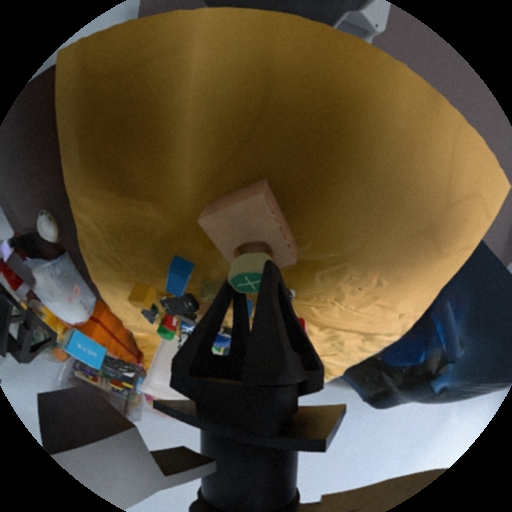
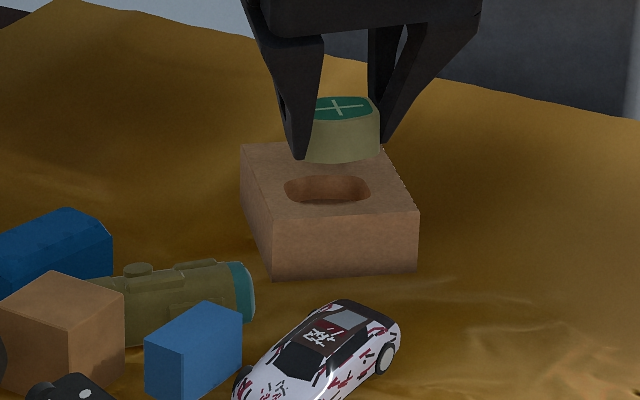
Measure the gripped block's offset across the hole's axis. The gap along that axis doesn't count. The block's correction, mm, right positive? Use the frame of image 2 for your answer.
-2.8 mm

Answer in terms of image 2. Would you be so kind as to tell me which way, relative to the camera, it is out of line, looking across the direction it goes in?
Away from the camera

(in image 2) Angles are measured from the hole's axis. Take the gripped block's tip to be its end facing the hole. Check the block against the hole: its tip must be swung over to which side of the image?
Left
